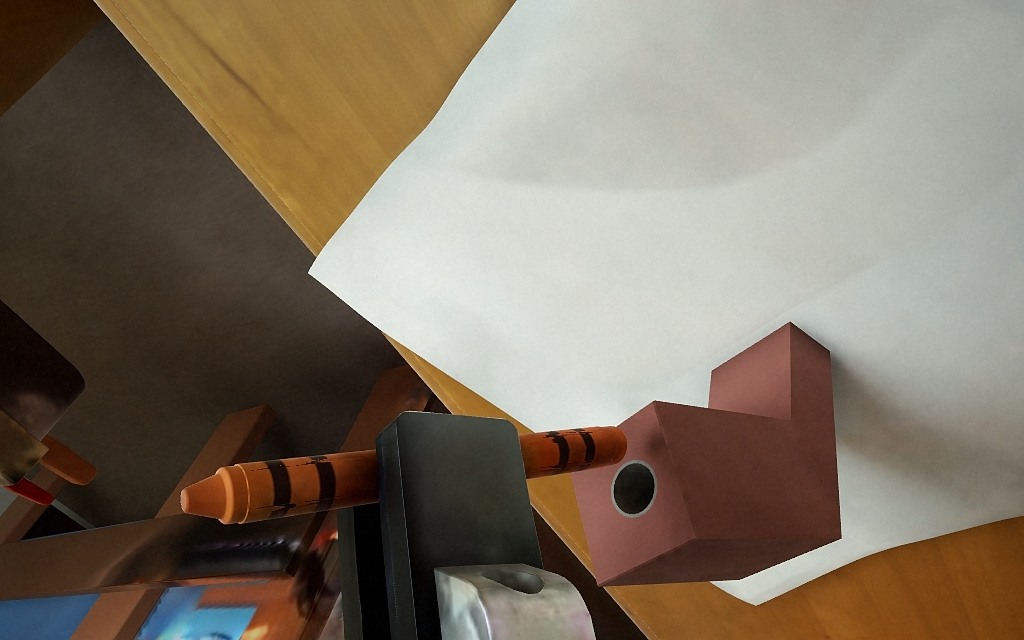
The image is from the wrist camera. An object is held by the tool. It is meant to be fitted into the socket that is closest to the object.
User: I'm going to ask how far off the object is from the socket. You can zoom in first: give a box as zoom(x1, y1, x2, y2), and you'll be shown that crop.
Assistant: zoom(460, 320, 760, 620)
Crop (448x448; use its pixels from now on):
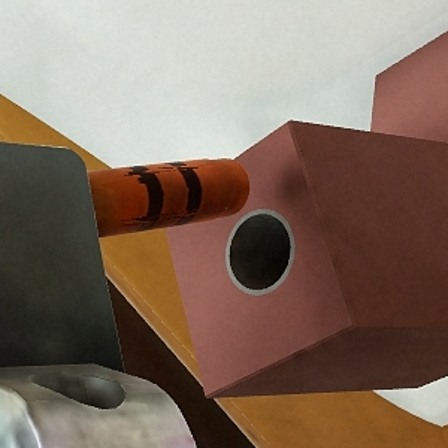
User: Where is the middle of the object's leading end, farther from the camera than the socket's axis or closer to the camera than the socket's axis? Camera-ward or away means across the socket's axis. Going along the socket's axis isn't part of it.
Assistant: closer
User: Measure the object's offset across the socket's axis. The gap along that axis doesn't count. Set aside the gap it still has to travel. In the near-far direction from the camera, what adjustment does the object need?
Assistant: Move it farther from the camera.
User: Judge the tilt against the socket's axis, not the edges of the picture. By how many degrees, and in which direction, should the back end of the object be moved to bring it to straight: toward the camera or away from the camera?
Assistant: 4°, away from the camera
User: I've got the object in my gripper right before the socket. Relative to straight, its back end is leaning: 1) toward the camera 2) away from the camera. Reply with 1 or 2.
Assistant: 1
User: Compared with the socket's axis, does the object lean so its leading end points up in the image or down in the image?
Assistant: up
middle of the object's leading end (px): (227, 187)
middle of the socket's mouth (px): (258, 251)
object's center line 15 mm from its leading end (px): (143, 198)
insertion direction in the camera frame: [0.82, 0.16, 0.55]
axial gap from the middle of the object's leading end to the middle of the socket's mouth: 11 mm
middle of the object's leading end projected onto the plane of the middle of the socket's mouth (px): (285, 192)
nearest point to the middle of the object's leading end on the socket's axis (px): (201, 248)
